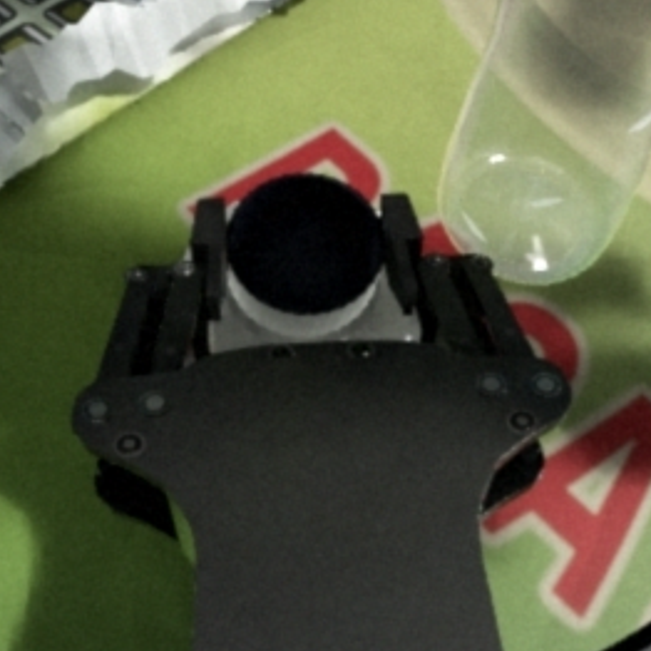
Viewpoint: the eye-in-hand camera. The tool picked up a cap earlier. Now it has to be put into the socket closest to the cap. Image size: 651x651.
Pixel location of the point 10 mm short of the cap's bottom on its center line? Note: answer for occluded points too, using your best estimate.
(304,254)

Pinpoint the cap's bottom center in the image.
(302,269)

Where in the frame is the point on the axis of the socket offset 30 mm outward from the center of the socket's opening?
(307,213)

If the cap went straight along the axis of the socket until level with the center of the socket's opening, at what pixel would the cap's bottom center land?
(300,281)

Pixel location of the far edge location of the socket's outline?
(307,217)

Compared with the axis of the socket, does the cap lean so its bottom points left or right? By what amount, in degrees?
0.9° left

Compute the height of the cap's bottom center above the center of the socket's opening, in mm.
5.9

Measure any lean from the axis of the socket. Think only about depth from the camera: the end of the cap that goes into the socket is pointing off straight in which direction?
Away from the camera

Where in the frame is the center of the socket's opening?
(301,278)

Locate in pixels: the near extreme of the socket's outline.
(295,347)
